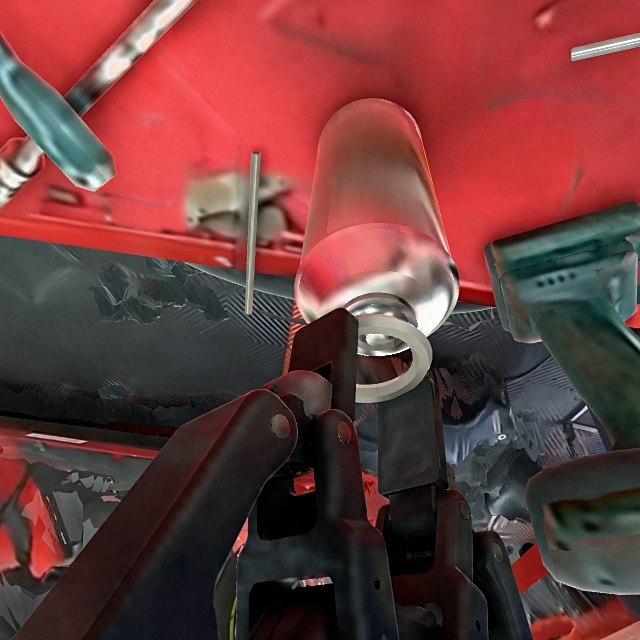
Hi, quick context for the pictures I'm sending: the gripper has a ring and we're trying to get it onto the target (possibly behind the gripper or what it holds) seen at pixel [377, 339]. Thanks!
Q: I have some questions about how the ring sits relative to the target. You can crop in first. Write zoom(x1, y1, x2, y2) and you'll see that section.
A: zoom(300, 240, 470, 410)
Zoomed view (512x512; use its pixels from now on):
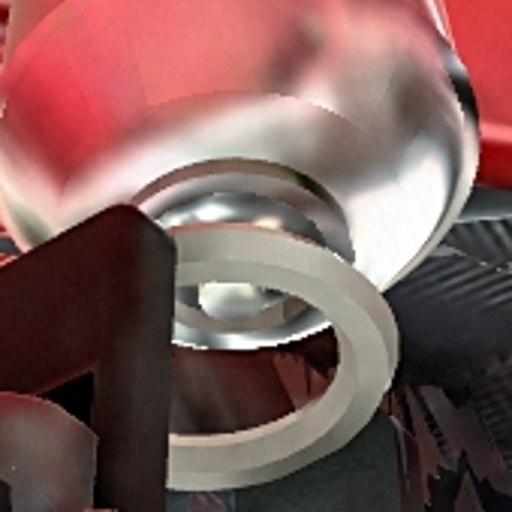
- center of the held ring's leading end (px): (206, 347)
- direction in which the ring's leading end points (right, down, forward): [0.00, -0.69, 0.72]
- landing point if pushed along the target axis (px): (205, 265)

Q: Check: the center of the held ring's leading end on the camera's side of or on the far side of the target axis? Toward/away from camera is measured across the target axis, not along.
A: camera's side
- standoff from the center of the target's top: 13.2 mm

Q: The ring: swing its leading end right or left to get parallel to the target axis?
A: right

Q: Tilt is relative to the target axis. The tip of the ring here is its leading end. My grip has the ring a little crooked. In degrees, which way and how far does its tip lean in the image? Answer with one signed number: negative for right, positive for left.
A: 3°

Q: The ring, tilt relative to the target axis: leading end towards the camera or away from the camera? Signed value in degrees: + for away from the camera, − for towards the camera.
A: -2
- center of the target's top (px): (232, 298)
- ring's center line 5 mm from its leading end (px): (210, 381)
